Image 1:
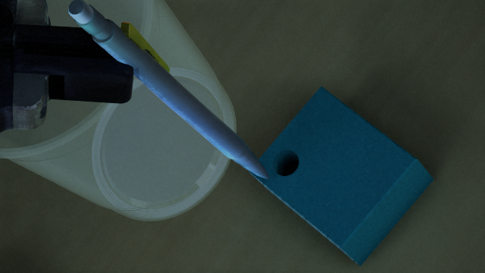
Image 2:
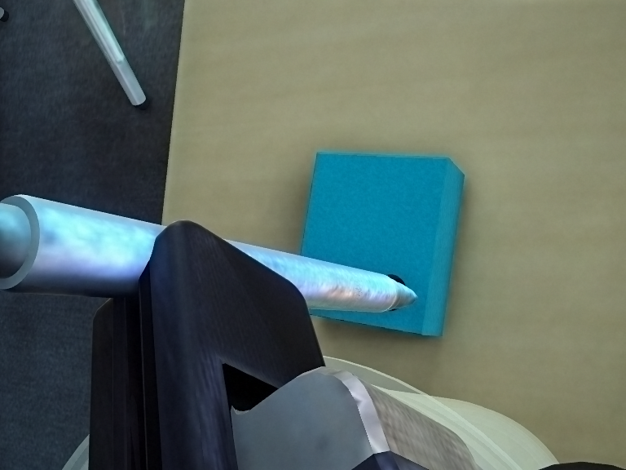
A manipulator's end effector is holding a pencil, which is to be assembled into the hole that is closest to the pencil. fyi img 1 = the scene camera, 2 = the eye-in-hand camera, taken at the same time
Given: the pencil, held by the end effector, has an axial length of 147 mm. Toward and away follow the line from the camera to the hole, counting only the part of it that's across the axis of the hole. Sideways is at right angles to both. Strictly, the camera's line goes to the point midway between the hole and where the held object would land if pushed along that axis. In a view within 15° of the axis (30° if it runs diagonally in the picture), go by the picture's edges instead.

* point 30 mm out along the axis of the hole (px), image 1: (256, 133)
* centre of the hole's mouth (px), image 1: (285, 162)
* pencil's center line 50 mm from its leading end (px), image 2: (347, 286)
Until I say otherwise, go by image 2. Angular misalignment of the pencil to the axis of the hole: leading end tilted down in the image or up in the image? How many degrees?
up, 1°
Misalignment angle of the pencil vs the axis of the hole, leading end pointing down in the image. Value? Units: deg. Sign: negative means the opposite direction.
-1
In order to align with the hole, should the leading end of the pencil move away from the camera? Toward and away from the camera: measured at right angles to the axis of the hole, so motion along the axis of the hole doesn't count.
yes
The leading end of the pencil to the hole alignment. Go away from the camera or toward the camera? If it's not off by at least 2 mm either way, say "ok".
away
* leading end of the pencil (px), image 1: (268, 178)
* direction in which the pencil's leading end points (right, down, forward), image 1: [0.40, 0.37, 0.84]
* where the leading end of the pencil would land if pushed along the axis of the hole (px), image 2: (417, 298)
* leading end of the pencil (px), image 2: (416, 298)
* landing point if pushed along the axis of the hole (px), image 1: (270, 179)
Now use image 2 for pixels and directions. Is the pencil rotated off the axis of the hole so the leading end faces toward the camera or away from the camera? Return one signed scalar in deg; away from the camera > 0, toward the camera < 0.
1
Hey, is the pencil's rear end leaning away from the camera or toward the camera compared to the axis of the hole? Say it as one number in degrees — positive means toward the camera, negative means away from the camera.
1
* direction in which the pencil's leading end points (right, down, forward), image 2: [0.43, 0.14, 0.89]
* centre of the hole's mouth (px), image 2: (389, 292)
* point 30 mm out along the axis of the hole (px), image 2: (348, 283)
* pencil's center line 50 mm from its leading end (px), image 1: (213, 128)
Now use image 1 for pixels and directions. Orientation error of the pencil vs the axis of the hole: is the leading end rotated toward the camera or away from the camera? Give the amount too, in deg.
toward, 1°
